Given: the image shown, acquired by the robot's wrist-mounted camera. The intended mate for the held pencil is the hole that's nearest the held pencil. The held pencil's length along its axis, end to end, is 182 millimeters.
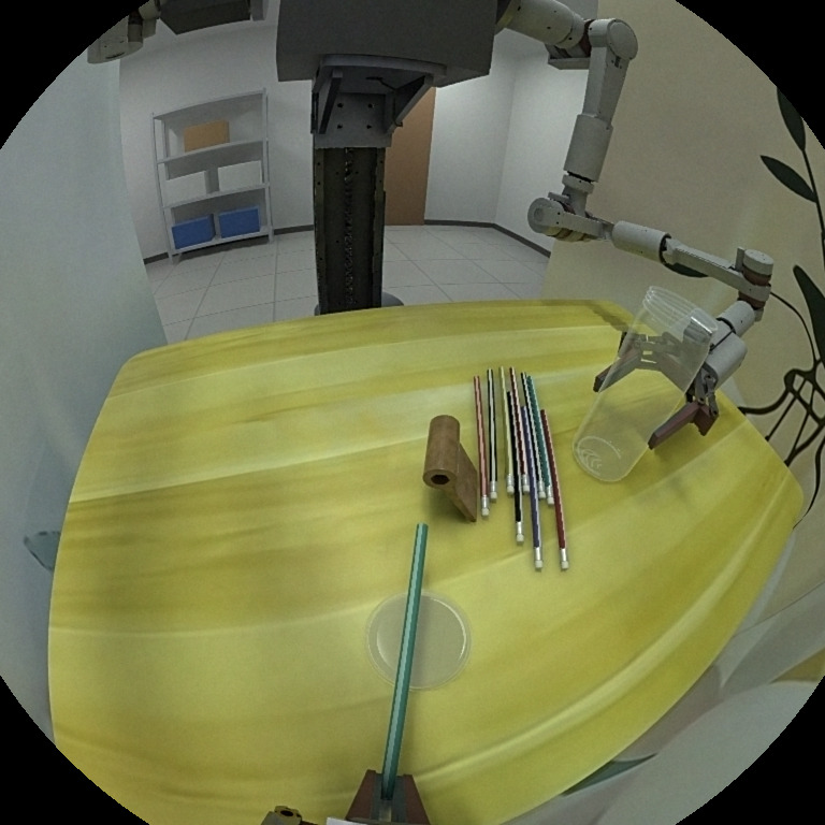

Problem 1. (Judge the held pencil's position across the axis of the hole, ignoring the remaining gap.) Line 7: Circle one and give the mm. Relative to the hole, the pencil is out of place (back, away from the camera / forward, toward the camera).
Back, away from the camera, 8.3 mm
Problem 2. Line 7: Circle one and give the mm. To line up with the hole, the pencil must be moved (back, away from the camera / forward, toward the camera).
Forward, toward the camera, 8.3 mm
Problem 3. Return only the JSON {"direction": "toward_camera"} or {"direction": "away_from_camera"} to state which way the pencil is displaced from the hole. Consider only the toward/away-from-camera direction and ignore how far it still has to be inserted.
{"direction": "away_from_camera"}
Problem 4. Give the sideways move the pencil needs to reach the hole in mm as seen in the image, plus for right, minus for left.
+7.9 mm
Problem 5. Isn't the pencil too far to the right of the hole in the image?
No
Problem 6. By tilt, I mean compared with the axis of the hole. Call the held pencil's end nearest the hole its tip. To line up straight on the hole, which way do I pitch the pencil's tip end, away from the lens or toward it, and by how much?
Toward the lens, 3°
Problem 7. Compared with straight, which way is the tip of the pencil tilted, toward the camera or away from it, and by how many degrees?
Away from the camera, 3°
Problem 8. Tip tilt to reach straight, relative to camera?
3° toward the camera.
